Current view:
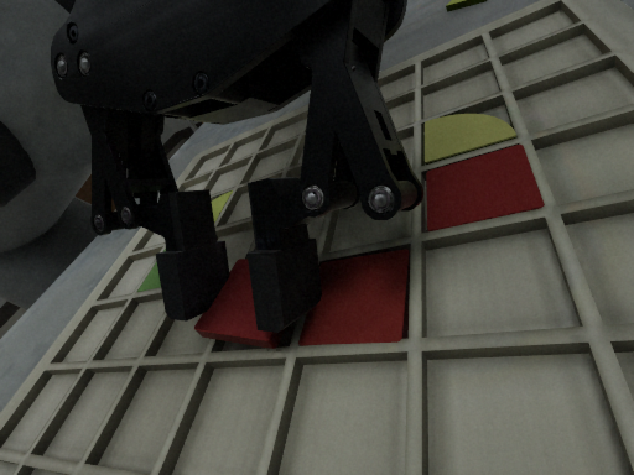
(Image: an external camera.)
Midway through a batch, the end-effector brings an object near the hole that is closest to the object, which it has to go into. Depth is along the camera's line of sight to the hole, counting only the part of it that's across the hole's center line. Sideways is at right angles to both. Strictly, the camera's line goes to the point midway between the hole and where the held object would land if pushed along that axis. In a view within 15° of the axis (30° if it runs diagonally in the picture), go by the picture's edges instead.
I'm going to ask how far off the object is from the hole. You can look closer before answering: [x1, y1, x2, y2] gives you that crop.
[170, 200, 360, 390]
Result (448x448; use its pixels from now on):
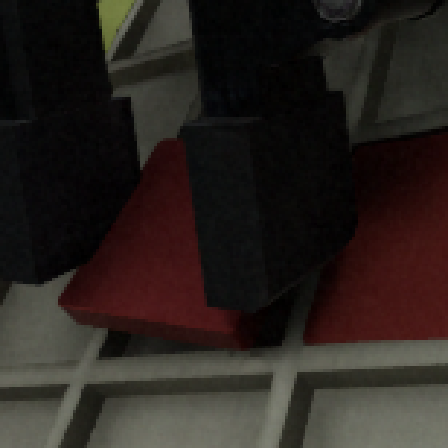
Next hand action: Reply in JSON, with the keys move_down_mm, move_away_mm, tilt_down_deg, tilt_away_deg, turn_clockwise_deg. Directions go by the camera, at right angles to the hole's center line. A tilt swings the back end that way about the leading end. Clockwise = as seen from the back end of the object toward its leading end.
{"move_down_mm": -0.1, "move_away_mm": 0.0, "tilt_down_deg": 6, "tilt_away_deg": 4, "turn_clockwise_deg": -8}
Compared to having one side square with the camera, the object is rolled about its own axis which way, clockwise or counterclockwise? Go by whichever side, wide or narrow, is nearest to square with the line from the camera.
counterclockwise
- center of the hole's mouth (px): (218, 250)
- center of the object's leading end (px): (206, 240)
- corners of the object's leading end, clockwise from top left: (174, 156), (337, 160), (250, 352), (71, 323)
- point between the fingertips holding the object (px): (169, 245)
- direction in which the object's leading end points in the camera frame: [0.36, 0.71, 0.60]
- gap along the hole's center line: 2.4 mm
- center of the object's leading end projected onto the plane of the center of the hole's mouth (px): (217, 251)
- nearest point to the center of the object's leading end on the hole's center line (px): (207, 239)
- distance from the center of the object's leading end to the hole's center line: 0.1 mm
